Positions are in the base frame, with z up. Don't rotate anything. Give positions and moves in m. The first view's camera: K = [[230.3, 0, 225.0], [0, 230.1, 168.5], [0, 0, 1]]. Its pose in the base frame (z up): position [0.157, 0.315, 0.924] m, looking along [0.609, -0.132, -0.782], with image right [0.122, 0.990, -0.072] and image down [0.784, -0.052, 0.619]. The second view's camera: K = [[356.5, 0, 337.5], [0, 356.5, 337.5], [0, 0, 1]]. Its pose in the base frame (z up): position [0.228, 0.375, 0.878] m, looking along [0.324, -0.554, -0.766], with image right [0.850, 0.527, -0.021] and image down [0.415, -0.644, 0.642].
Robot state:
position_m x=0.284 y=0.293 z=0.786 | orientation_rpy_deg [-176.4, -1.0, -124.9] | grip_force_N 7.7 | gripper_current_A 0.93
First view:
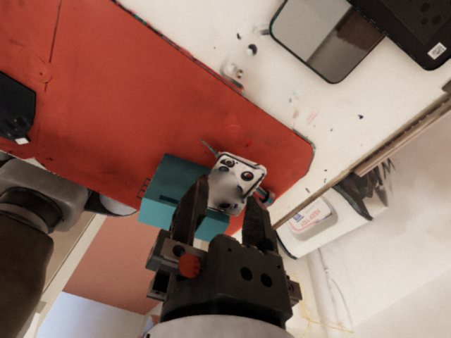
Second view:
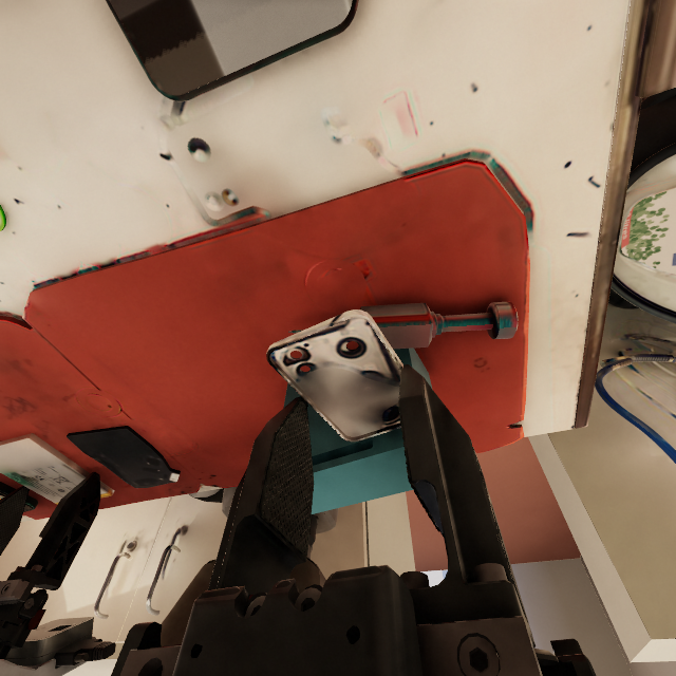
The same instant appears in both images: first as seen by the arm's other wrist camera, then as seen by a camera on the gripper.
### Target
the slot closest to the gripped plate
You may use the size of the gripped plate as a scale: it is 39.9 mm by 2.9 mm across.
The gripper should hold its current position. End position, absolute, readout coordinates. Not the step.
x=0.284 y=0.293 z=0.786
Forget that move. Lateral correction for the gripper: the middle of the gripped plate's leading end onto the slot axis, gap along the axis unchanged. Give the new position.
x=0.270 y=0.266 z=0.789
